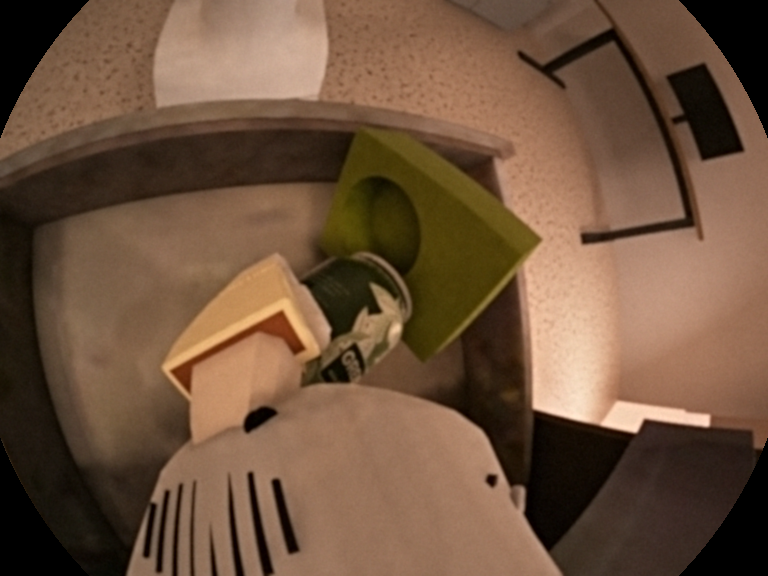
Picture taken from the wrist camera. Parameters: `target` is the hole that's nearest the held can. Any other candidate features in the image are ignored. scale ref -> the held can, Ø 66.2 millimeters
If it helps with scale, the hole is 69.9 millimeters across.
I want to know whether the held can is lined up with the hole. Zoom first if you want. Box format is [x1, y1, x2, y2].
[230, 120, 580, 470]
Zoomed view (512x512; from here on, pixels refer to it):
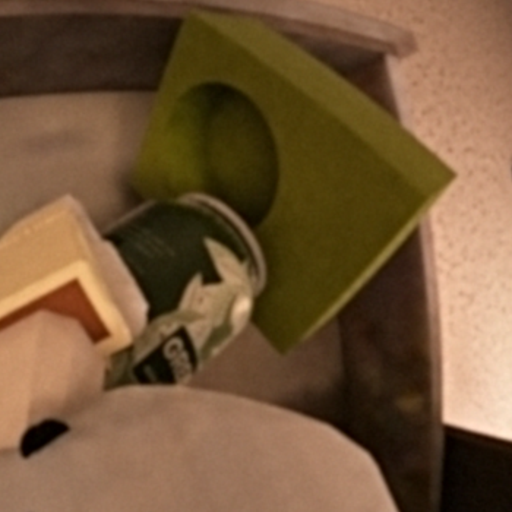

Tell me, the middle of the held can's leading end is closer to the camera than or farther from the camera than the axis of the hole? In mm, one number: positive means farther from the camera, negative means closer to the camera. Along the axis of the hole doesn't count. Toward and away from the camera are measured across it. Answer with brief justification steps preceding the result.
Leading end at [216, 248], hole at [214, 161]
Gap along the axis ≈ 8.1 mm
Pushed straight in, it lands at [228, 242]
Its miss has a component of 12.1 px farther from the camera
Scale that way ≈ 1.55 px/mm
Offset = 12.1 / 1.55 = 7.8 mm
Final answer: 7.8

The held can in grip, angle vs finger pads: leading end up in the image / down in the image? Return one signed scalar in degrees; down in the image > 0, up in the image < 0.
0

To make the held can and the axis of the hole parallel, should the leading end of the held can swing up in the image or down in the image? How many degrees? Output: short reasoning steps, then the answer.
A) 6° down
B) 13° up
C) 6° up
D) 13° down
Leading end at [216, 248]
30 mm back along its center line: [167, 286]
If it were straight, that would be at [164, 271]
The difference has a component of 17.0 px down in the image
At about 2.47 px/mm, that's 17.0 / 2.47 = 6.9 mm
Its tail end leans asin(6.9 / 30) = 13° that way, so its leading end points up in the image
Final answer: D

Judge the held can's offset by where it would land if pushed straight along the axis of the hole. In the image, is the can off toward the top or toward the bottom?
Bottom

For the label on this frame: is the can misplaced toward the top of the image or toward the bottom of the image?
Bottom

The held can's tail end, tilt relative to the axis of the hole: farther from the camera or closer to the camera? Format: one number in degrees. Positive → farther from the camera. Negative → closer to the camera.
6
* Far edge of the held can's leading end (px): [184, 252]
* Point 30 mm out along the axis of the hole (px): [160, 174]
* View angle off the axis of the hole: 46°
